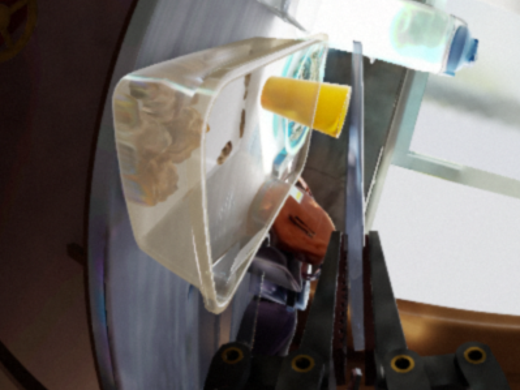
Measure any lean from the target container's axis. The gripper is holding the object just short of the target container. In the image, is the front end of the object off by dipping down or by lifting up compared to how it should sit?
down

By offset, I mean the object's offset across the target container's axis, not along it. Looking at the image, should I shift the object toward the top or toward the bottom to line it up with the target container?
Shift it toward the top of the image.

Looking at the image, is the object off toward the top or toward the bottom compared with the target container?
It's off toward the bottom of the image.
